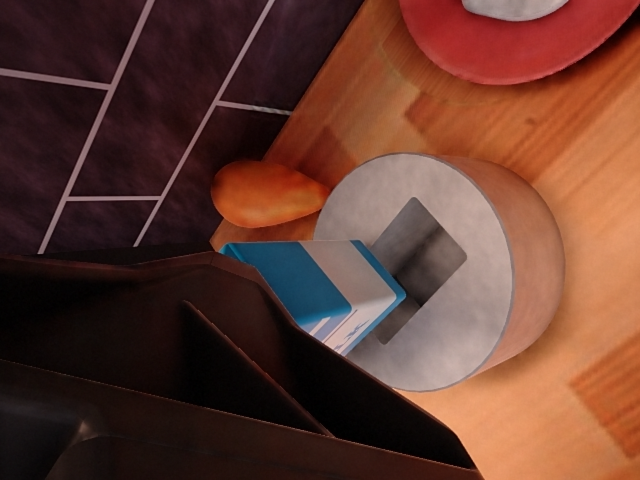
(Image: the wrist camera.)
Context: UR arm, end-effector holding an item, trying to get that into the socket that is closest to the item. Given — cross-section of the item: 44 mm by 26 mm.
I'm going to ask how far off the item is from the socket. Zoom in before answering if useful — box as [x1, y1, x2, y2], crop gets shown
[180, 110, 550, 480]
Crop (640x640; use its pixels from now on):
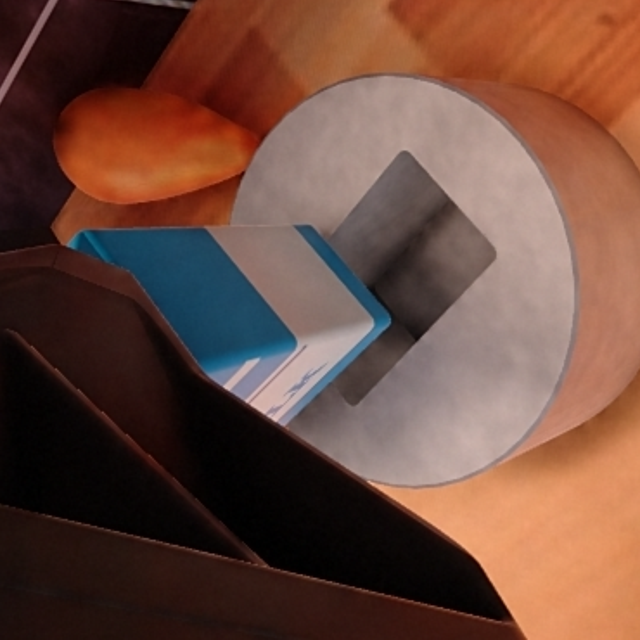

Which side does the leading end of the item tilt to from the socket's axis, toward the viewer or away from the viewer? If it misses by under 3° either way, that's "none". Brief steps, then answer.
Leading end at (279, 342)
30 mm back along its center line: (203, 361)
If it were straight, that would be at (174, 366)
The difference has a component of 26.2 px toward the viewer
At about 3.98 px/mm, that's 26.2 / 3.98 = 6.6 mm
Its back end leans asin(6.6 / 30) = 13° that way, so its leading end points away from the viewer
Final answer: Away

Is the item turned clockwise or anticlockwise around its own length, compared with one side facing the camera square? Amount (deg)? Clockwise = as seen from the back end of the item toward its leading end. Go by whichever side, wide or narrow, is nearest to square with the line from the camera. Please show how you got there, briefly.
Across its leading end, its midline runs from (240, 294) to (320, 392)
Square to the camera, that would run from (264, 279) to (295, 406)
So it's rolled about 28° anticlockwise
Final answer: Anticlockwise, 28°

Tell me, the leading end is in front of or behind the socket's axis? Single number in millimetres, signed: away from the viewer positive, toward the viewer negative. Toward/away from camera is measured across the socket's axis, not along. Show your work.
Leading end at (279, 342), socket at (377, 281)
Gap along the axis ≈ 5.9 mm
Pushed straight in, it lands at (297, 338)
Its miss has a component of 89.9 px away from the viewer
Scale that way ≈ 4.05 px/mm
Offset = 89.9 / 4.05 = 22.2 mm
Final answer: 22.2

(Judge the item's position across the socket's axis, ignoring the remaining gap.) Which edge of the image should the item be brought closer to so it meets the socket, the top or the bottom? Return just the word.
top

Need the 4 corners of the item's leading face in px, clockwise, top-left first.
(310, 220), (397, 319), (249, 460), (175, 363)

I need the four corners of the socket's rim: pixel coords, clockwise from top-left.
(404, 146), (500, 254), (352, 409), (274, 304)

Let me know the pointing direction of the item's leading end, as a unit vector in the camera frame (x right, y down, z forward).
[0.48, -0.01, 0.88]
